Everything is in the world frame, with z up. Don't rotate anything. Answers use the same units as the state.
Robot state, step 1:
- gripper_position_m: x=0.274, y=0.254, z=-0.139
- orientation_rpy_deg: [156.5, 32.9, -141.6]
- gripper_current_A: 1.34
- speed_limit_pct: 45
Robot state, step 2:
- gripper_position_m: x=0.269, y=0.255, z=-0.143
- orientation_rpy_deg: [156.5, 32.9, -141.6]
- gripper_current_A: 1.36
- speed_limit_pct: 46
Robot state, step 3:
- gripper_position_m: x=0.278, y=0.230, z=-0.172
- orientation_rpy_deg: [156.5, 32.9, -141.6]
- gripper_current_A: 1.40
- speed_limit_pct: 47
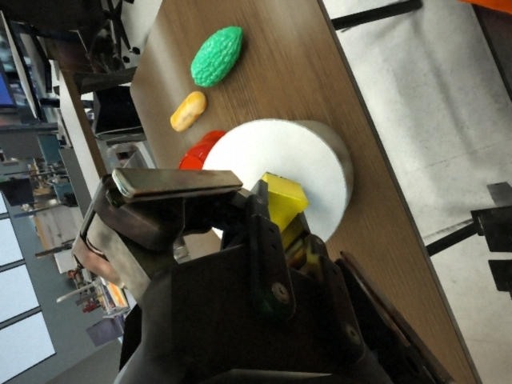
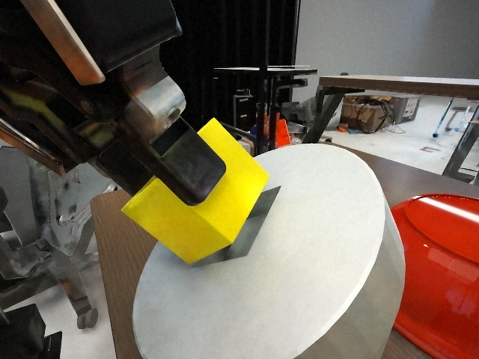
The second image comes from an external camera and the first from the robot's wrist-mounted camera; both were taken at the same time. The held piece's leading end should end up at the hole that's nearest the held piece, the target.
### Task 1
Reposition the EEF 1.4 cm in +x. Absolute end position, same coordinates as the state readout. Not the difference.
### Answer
x=0.292, y=0.230, z=-0.172

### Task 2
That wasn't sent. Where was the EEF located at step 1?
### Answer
x=0.274, y=0.254, z=-0.139

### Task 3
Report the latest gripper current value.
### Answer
1.40 A
